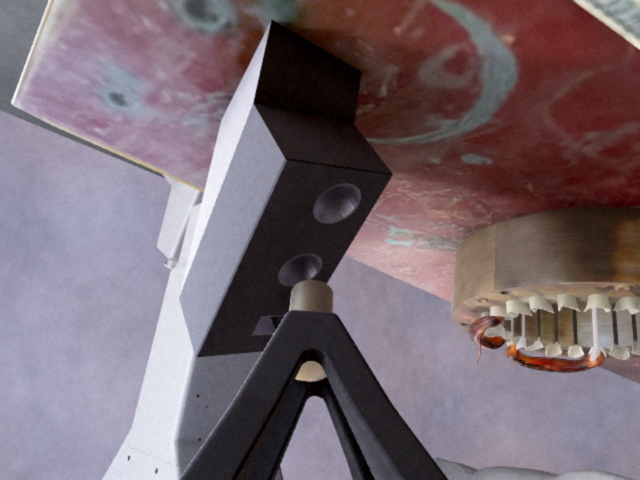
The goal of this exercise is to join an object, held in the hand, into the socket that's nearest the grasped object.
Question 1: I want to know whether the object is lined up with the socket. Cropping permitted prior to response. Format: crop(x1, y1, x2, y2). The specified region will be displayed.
crop(260, 170, 480, 390)
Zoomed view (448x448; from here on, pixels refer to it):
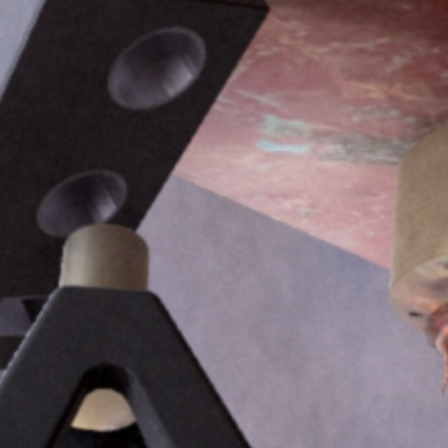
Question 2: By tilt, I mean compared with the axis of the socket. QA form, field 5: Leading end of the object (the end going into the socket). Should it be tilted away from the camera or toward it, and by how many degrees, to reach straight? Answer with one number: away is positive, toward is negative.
-10°
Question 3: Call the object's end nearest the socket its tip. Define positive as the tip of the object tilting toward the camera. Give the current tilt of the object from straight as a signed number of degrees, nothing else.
-10
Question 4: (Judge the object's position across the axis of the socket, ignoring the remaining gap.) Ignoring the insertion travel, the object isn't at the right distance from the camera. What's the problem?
It's too close to the camera.
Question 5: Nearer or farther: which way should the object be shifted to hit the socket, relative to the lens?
Farther
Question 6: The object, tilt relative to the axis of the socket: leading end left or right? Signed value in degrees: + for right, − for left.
24
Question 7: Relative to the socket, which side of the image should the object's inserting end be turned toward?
Left
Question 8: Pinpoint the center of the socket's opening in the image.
(82, 204)
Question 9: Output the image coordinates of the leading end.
(106, 251)
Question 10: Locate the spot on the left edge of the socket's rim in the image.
(43, 223)
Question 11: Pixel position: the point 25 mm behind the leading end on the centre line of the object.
(95, 392)
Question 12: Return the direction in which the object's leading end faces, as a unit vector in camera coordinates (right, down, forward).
[0.05, -0.70, 0.71]
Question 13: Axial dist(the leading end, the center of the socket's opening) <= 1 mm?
no
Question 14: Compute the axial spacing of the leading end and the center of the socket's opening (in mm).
11.6 mm
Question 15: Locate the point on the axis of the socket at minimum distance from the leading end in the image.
(109, 258)
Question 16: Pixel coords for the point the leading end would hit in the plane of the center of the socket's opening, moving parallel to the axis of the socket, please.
(79, 197)
